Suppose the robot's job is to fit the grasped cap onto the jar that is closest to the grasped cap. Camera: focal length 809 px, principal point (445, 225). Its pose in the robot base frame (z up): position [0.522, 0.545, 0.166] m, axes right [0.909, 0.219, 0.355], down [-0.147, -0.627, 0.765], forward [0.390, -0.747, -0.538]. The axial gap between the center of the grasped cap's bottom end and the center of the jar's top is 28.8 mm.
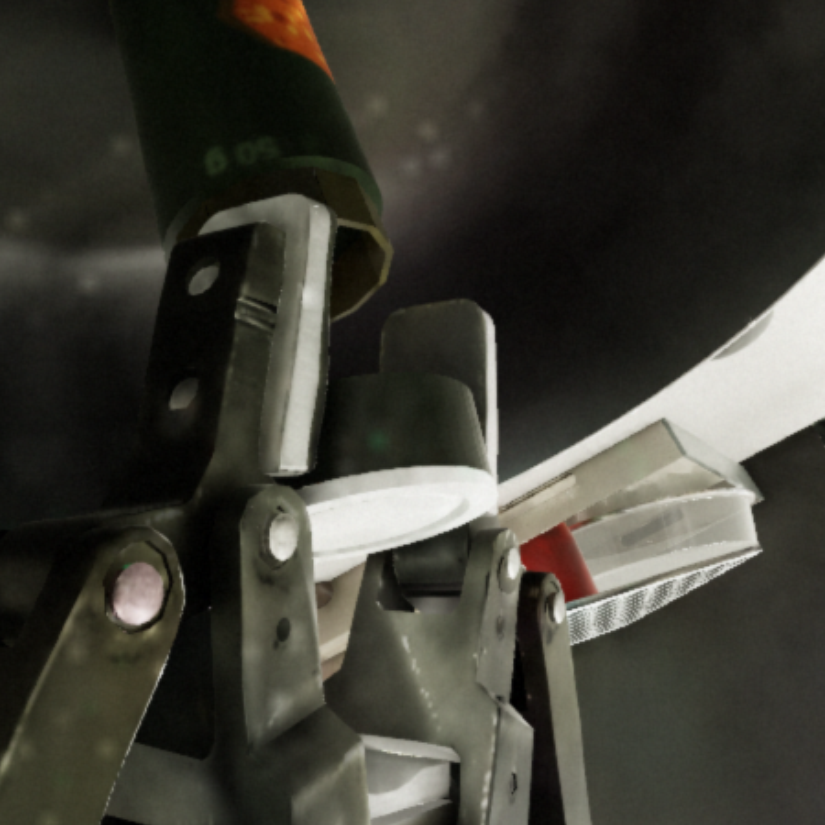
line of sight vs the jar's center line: 57.6°
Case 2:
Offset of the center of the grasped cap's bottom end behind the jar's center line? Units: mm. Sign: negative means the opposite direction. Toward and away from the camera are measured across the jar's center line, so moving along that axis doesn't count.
-2.4
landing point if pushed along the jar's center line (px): (296, 277)
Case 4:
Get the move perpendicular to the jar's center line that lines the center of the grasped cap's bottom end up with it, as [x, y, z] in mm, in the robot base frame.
[-0.1, -2.5, 0.0]
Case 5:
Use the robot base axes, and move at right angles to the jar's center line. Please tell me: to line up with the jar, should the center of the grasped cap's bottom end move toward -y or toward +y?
-y
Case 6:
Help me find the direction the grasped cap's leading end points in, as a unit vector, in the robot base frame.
[0.11, 0.08, -0.99]
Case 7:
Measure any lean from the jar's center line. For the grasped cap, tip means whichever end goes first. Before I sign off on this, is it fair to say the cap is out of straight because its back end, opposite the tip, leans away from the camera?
Yes
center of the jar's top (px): (295, 285)
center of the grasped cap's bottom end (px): (345, 429)
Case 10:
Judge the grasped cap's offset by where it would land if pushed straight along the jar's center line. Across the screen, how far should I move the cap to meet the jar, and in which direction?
0.7 mm to the left
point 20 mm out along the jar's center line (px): (326, 386)
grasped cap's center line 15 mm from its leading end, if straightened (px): (375, 524)
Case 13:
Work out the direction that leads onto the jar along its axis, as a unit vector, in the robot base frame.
[0.00, 0.00, -1.00]
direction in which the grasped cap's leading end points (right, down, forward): [-0.23, -0.82, 0.52]
